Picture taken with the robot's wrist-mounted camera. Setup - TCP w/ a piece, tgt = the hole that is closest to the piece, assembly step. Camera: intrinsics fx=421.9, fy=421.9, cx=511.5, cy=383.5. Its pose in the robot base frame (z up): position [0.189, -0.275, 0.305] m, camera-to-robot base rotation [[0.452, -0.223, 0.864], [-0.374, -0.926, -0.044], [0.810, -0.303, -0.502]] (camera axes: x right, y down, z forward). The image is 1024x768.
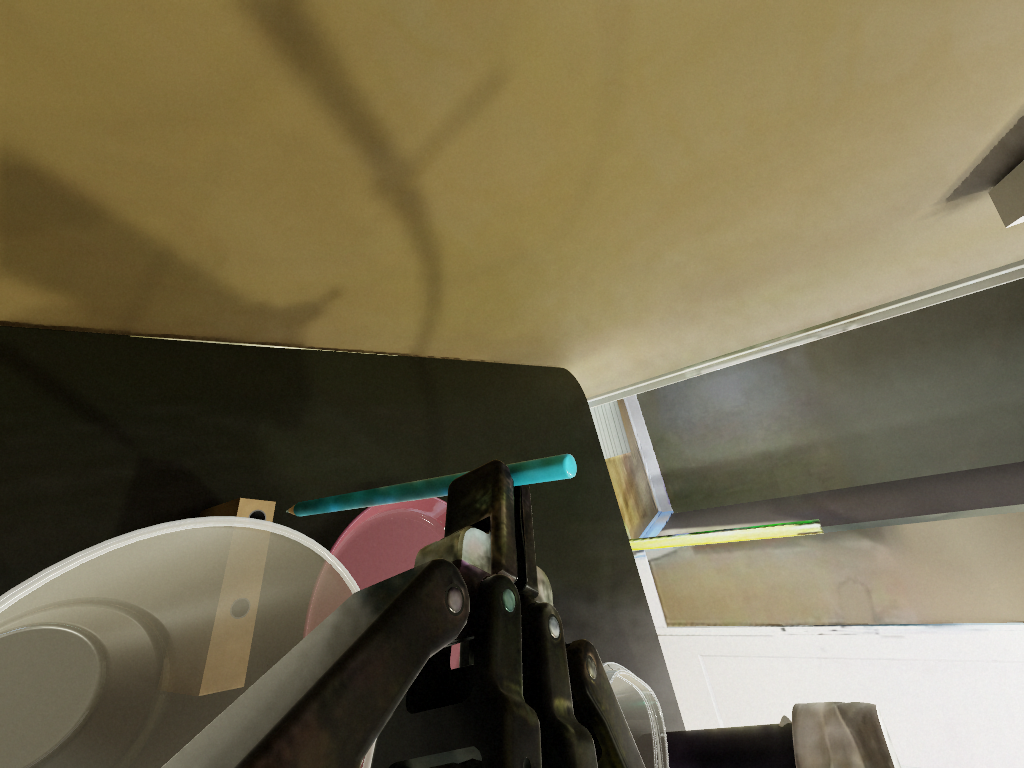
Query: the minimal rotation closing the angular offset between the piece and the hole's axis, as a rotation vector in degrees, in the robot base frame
[-2, 5, 0]
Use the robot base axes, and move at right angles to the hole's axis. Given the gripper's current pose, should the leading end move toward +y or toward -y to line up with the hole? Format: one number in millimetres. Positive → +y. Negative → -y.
2
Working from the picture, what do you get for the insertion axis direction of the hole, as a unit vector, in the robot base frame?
[0.00, 0.00, -1.00]
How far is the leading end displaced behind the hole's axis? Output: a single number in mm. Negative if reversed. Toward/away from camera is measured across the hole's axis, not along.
5
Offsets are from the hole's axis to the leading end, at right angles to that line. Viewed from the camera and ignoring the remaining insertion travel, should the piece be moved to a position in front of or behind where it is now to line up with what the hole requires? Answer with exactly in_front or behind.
in_front
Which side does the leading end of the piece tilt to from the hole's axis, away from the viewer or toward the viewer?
Away
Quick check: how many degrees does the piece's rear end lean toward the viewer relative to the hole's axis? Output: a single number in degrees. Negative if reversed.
4
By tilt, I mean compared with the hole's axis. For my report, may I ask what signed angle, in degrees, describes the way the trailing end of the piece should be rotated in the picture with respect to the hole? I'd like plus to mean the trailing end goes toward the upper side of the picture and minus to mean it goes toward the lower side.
+3°
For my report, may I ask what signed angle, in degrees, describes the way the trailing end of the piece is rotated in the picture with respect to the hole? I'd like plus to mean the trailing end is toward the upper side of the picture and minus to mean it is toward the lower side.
-3°
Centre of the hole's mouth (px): (257, 518)
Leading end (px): (286, 511)
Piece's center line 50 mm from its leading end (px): (338, 503)
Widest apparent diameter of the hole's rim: 16 px
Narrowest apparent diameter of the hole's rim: 15 px
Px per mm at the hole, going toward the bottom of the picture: 1.9
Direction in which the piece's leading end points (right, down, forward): [-0.78, 0.25, 0.57]
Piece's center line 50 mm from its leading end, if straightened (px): (344, 495)
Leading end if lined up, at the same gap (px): (276, 513)
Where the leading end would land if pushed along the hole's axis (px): (267, 516)
